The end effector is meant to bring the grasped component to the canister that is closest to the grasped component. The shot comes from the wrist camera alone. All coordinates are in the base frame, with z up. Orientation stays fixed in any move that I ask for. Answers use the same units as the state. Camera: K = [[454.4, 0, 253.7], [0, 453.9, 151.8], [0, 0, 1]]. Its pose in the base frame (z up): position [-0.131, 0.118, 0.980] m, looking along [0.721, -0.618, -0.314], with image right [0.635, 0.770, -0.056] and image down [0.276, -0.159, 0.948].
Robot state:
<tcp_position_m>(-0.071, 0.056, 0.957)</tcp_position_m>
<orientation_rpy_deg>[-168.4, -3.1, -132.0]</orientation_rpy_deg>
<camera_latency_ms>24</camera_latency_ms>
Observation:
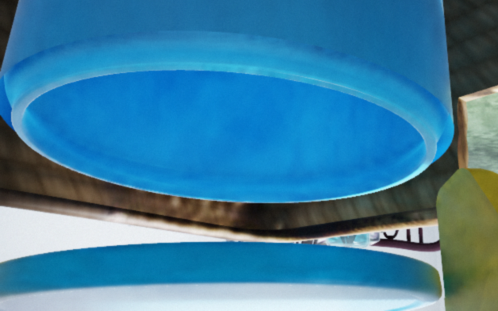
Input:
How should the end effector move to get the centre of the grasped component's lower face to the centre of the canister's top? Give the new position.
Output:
(-0.081, 0.066, 0.929)
